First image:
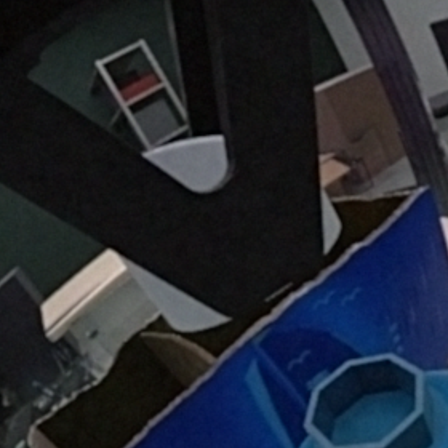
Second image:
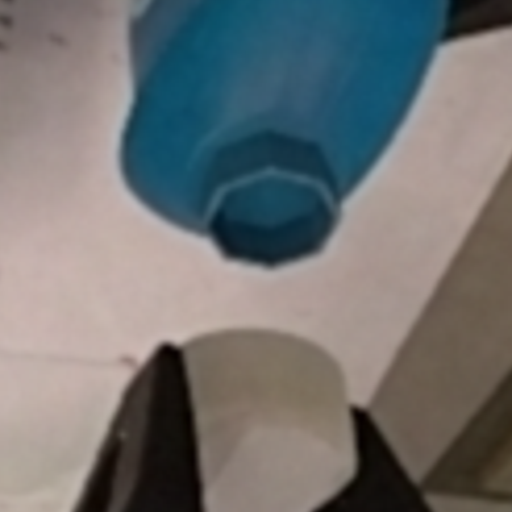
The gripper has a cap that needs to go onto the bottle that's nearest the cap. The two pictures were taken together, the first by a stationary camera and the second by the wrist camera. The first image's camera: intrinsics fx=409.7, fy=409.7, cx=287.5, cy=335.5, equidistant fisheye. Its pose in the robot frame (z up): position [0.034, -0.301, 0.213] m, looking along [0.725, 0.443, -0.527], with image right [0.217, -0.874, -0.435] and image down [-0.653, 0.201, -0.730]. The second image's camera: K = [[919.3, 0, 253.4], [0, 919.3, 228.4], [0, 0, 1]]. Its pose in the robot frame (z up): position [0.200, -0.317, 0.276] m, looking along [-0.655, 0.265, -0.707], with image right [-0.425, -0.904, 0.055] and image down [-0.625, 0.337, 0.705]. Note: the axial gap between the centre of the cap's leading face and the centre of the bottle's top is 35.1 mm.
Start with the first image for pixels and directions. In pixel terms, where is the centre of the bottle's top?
(363, 399)

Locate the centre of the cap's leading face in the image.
(250, 266)

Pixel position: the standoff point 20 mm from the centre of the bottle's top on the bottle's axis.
(325, 326)

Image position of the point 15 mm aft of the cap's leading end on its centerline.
(202, 187)

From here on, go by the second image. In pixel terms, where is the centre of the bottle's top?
(271, 222)

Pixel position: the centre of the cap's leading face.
(248, 389)

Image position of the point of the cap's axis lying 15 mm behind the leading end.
(248, 472)

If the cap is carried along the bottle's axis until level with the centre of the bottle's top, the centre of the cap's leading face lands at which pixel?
(238, 235)

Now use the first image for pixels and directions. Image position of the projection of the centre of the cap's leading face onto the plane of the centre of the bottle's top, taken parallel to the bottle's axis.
(332, 405)

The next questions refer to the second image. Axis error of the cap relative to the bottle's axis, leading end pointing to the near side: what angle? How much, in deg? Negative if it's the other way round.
-1

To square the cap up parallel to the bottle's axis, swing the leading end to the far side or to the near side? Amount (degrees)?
1 degree to the near side

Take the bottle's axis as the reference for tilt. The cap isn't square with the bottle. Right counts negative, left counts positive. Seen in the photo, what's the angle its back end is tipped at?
3°

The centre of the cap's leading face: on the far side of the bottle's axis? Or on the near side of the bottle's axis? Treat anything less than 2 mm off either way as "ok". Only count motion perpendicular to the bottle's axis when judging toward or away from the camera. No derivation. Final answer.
far side

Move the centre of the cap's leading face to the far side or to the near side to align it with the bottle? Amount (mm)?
3 mm to the near side

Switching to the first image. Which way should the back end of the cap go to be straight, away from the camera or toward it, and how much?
Toward the camera, 3 degrees.

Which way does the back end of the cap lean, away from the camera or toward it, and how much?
Away from the camera, 3 degrees.
